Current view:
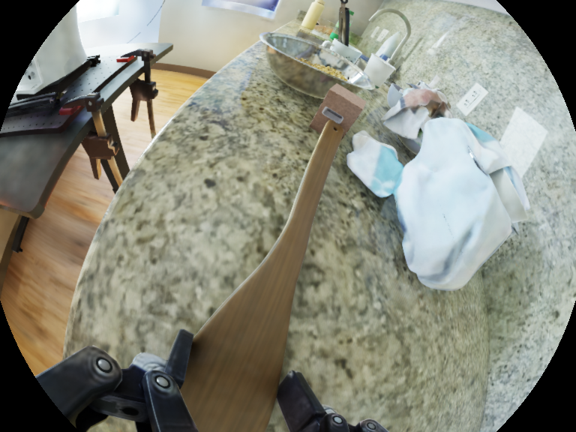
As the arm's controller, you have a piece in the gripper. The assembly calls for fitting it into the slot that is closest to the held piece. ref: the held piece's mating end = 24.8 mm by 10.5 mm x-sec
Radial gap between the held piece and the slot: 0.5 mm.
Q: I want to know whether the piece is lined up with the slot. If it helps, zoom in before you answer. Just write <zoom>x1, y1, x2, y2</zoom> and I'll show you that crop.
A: <zoom>260, 80, 360, 180</zoom>
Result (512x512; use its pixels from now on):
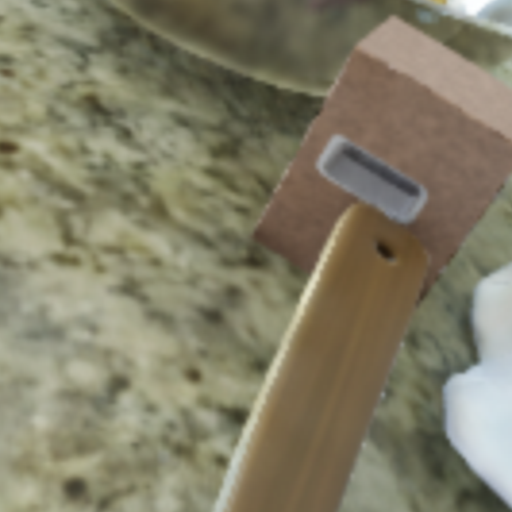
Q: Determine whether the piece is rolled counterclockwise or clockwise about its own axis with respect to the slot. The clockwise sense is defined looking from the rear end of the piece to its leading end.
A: Clockwise
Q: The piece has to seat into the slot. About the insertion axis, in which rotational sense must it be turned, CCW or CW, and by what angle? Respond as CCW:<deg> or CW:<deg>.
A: CCW:9
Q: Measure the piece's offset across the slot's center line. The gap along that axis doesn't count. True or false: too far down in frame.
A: True
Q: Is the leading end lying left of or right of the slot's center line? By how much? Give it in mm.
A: 7 mm right
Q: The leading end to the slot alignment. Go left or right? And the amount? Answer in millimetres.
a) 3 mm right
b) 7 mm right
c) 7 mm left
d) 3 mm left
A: c
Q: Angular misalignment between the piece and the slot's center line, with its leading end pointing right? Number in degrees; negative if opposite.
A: -4
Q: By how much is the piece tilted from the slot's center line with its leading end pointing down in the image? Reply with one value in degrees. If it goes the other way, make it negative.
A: -3
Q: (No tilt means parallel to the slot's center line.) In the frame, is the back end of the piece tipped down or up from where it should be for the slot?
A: down
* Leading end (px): [387, 232]
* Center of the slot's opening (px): [371, 180]
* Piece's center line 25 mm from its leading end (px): [370, 275]
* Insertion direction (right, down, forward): [0.41, -0.70, 0.58]
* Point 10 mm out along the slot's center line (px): [362, 192]
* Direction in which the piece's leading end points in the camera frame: [0.34, -0.75, 0.57]
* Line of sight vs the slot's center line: 24 deg
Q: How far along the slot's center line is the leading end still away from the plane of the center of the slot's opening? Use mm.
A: Can't tell exactly from this far: about 0 to 19 mm. A closer look would help.
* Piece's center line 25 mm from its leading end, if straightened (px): [362, 269]
